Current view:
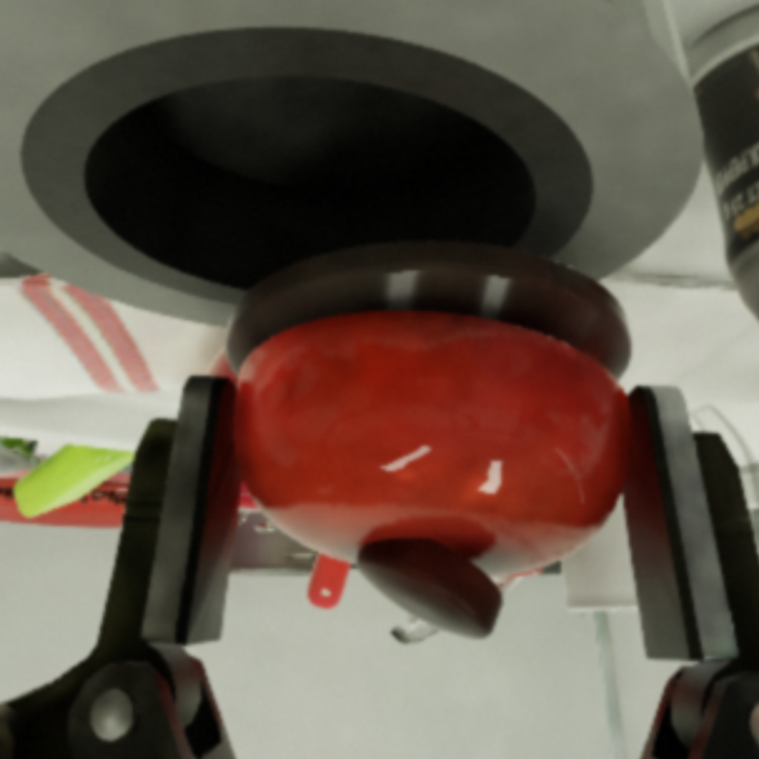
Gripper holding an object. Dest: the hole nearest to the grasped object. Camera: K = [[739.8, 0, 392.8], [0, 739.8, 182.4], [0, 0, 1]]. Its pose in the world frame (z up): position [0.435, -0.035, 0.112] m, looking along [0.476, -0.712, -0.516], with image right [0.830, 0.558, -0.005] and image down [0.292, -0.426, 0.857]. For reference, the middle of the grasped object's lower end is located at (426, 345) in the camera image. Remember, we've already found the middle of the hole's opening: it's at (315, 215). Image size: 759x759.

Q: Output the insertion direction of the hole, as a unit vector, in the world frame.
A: [0.00, 0.00, -1.00]
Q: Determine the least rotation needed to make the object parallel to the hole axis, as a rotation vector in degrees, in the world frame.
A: [5, 4, 0]
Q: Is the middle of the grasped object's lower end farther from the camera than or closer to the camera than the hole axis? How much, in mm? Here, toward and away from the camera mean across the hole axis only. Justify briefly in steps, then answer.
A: Leading end at (426, 345), hole at (315, 215)
Gap along the axis ≈ 15.8 mm
Pushed straight in, it lands at (424, 266)
Its miss has a component of 49.0 px farther from the camera
Scale that way ≈ 2.43 px/mm
Offset = 49.0 / 2.43 = 20.2 mm
Final answer: farther, 20.2 mm
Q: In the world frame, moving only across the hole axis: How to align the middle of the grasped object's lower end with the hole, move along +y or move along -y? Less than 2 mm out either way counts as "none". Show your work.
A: Move right ≈ -20.3 mm, along [0.85, 0.53, 0.00]
Move farther from the camera ≈ -20.2 mm, along [0.53, -0.85, 0.00]
y: -20.3 × 0.53 + -20.2 × -0.85 = 6.4 mm
Final answer: +y
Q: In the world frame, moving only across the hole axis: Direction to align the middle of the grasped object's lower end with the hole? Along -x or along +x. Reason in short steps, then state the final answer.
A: Move right ≈ -20.3 mm, along [0.85, 0.53, 0.00]
Move farther from the camera ≈ -20.2 mm, along [0.53, -0.85, 0.00]
x: -20.3 × 0.85 + -20.2 × 0.53 = -28.0 mm
Final answer: -x
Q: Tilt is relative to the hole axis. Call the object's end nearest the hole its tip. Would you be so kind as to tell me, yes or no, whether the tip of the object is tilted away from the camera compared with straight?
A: Yes
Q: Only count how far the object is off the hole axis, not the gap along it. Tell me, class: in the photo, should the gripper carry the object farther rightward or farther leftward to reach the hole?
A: It should carry it farther leftward.
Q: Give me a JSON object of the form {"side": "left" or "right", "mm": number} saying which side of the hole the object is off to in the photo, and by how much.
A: {"side": "right", "mm": 20.3}
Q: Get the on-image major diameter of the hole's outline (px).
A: 453 px
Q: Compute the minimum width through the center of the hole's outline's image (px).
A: 220 px
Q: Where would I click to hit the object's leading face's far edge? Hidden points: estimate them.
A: (415, 414)
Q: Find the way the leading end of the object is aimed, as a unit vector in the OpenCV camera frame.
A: [0.02, -0.80, 0.60]
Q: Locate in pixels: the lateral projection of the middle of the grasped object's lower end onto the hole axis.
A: (309, 302)
